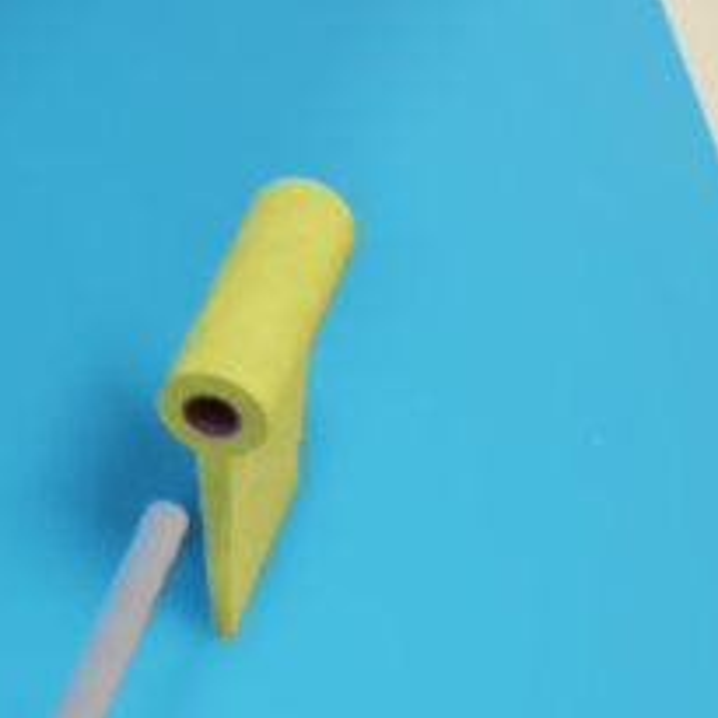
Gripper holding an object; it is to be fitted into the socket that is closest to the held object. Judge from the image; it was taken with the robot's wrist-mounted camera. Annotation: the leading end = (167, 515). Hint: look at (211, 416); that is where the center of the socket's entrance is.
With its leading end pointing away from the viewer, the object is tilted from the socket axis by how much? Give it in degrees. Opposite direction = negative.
9
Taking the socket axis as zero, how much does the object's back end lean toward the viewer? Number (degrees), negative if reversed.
9
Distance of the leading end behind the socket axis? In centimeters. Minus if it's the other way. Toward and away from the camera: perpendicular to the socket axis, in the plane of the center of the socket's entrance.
-0.6
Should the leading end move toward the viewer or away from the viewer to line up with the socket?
Away
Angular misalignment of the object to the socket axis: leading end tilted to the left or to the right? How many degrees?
0°
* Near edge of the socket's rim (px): (218, 399)
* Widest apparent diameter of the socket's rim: 54 px
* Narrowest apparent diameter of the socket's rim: 35 px
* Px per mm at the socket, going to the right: 6.7
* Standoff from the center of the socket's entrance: 2.2 cm
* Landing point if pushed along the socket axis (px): (223, 394)
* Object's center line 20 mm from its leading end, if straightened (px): (113, 632)
